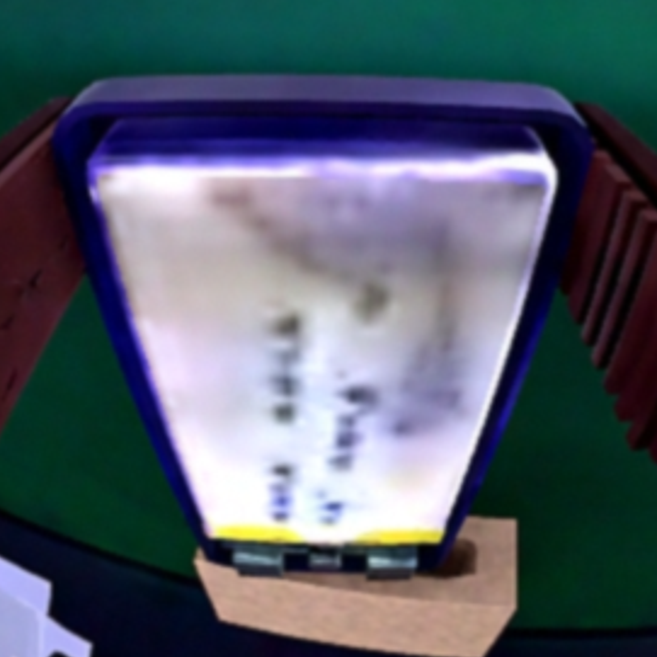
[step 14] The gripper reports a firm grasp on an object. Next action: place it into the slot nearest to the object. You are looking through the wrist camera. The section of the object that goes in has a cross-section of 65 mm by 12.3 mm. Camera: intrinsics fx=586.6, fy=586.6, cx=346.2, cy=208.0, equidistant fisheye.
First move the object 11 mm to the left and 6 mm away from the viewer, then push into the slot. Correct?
Not yet. That move goes the wrong way. Tilt the object's rear end 6° away from the viewer, pivoting on its leading end. Turn it 10° clockwise, as seen from its rear end. Shift the object 11 mm to the right and 6 mm away from the viewer. Then guide it straight in.
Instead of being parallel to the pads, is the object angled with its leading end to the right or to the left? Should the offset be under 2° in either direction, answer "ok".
ok
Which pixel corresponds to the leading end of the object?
x=324, y=562
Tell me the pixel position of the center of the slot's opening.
x=362, y=548
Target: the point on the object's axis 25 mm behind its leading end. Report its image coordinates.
x=324, y=529
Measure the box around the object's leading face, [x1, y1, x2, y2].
[220, 538, 429, 579]
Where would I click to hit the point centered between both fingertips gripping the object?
x=322, y=169
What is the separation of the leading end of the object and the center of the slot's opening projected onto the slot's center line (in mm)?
2 mm
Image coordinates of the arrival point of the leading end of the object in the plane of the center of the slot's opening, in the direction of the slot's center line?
x=324, y=565
